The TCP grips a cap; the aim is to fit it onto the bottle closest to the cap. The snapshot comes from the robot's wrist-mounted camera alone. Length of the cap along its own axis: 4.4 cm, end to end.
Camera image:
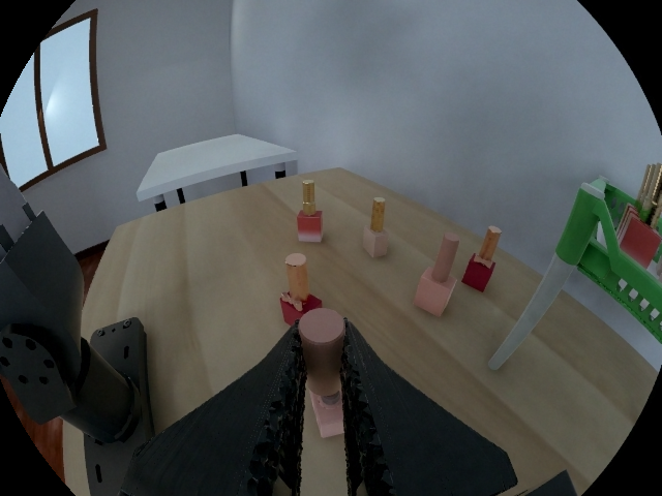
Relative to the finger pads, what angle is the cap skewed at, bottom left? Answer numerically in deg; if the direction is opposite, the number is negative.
-1
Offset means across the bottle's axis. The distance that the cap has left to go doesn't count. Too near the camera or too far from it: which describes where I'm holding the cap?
Too near the camera.
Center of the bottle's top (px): (330, 391)
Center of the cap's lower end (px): (324, 379)
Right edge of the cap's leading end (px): (343, 378)
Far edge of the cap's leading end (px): (324, 363)
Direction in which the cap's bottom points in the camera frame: [0.00, 0.82, 0.58]
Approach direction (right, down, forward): [0.01, 0.83, 0.56]
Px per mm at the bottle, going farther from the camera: 1.6
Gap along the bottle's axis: 26.5 mm
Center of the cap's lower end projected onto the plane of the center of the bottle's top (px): (325, 398)
